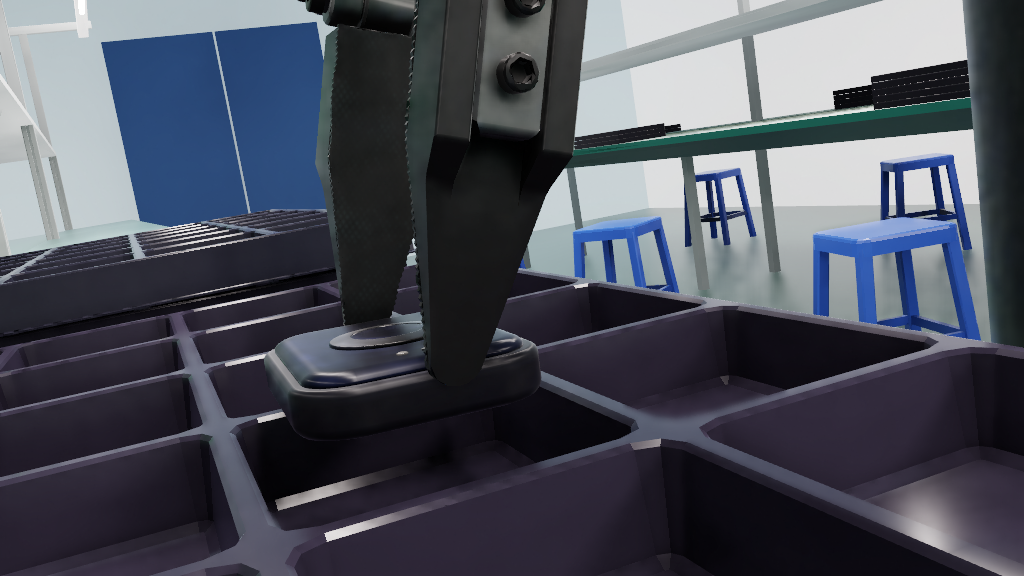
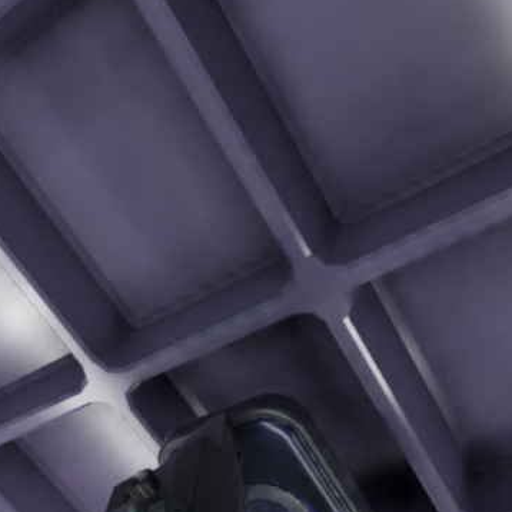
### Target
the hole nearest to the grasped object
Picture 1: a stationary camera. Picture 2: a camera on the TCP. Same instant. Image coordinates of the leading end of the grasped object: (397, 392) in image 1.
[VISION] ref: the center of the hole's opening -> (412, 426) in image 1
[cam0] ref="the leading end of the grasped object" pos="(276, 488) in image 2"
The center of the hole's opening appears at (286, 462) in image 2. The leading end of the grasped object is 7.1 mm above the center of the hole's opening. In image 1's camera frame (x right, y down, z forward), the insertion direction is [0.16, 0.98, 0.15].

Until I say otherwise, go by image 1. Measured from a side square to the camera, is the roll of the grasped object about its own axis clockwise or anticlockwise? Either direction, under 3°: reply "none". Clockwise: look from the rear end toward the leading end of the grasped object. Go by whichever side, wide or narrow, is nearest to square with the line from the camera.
Anticlockwise
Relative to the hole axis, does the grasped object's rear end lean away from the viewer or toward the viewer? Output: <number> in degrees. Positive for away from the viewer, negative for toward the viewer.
0
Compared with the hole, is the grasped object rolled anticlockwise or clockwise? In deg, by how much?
Clockwise, 1°
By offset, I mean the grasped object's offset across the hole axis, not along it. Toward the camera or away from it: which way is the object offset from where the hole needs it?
Toward
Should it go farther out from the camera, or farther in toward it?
Farther out from the camera, 2 mm.
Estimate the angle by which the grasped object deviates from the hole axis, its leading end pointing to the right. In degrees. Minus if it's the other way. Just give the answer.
-2
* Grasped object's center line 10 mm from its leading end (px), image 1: (388, 335)
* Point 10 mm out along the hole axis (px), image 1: (402, 371)
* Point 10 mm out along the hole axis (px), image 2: (276, 489)
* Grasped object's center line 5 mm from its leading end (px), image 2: (271, 502)
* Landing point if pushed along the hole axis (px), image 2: (283, 470)
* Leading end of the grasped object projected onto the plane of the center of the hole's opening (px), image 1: (404, 431)
